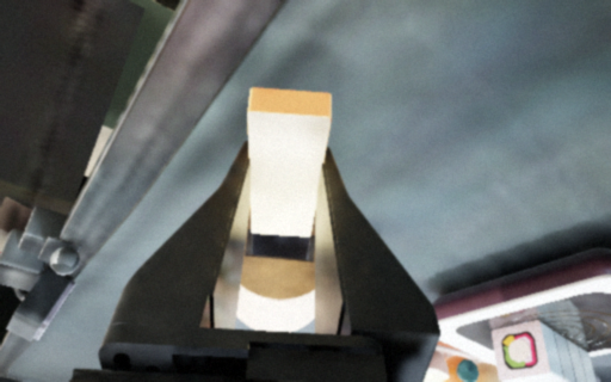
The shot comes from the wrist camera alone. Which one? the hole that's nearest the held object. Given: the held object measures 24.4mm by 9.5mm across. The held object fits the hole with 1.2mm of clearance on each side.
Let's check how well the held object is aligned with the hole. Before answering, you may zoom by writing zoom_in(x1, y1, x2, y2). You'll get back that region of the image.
zoom_in(130, 80, 430, 380)
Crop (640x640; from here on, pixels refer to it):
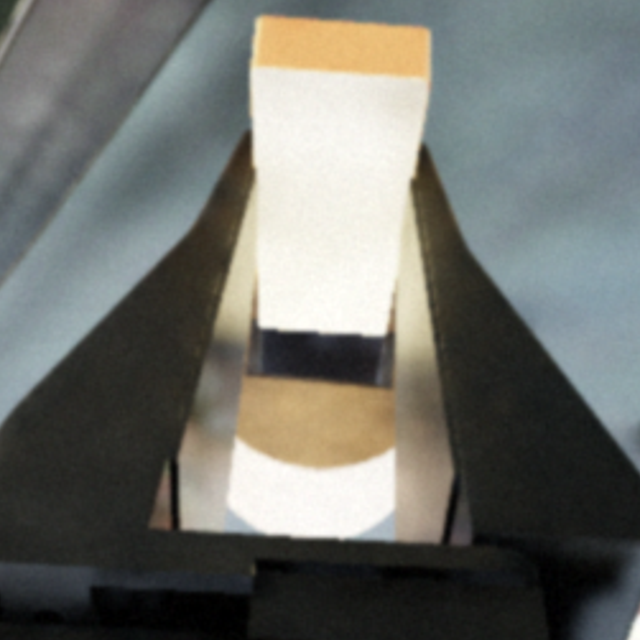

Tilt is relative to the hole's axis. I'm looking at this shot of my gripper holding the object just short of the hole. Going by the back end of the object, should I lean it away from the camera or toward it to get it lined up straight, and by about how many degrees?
Away from the camera, 2°

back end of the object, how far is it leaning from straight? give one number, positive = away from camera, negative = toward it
-2°

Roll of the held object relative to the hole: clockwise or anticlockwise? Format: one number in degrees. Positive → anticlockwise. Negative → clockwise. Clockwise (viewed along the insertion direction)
2

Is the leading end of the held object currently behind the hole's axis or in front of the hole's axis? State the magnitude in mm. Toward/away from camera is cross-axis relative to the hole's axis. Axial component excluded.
In front, 4.3 mm

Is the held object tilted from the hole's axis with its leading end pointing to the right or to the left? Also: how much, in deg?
Right, 1°
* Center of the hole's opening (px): (321, 353)
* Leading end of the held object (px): (323, 310)
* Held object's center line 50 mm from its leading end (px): (334, 156)
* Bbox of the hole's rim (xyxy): [256, 323, 384, 384]
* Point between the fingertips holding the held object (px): (340, 167)
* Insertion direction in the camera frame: [-0.09, 0.57, 0.82]
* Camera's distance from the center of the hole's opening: 23.8 cm
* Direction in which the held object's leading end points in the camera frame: [-0.07, 0.54, 0.84]
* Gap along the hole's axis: 25.4 mm
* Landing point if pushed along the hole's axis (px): (317, 371)
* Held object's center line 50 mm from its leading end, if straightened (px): (339, 148)
